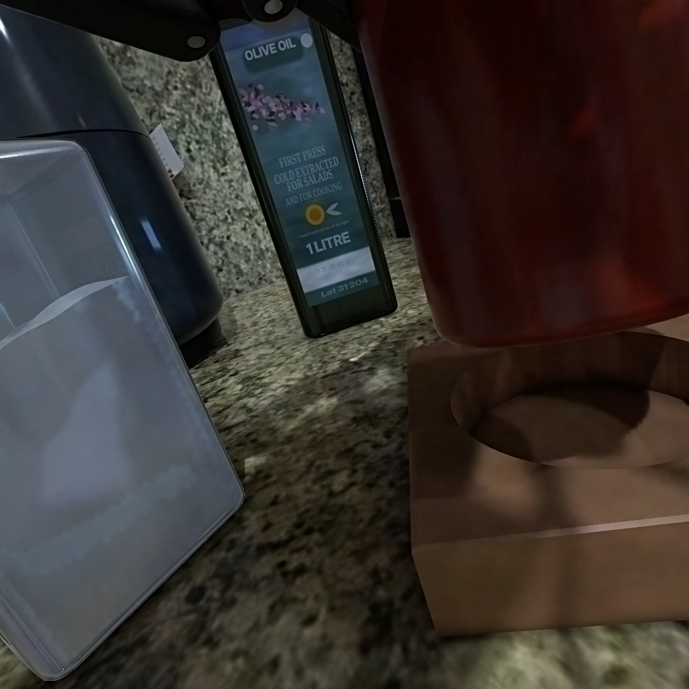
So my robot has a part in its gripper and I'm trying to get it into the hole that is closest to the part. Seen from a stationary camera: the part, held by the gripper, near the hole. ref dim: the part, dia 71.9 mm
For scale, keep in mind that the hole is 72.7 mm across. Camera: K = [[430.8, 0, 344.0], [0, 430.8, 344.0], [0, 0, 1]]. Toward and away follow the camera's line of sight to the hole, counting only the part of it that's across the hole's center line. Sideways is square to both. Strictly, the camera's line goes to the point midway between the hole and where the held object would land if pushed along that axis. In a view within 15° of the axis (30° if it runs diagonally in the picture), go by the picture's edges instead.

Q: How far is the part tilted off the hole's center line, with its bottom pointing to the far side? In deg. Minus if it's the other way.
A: -10
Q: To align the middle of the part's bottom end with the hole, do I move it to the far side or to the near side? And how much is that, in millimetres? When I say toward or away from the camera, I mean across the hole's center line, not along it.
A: Far side, 1 mm
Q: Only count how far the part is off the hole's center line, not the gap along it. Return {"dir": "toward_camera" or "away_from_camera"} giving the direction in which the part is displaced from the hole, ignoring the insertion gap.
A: {"dir": "toward_camera"}
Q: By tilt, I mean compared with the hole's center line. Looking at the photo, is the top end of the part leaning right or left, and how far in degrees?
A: Left, 5°
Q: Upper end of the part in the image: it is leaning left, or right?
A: left
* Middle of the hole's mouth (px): (579, 384)
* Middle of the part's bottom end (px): (574, 309)
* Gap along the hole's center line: 23 mm
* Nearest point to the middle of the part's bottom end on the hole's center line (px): (571, 307)
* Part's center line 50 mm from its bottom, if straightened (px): (551, 102)
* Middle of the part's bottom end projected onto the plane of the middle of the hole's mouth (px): (583, 386)
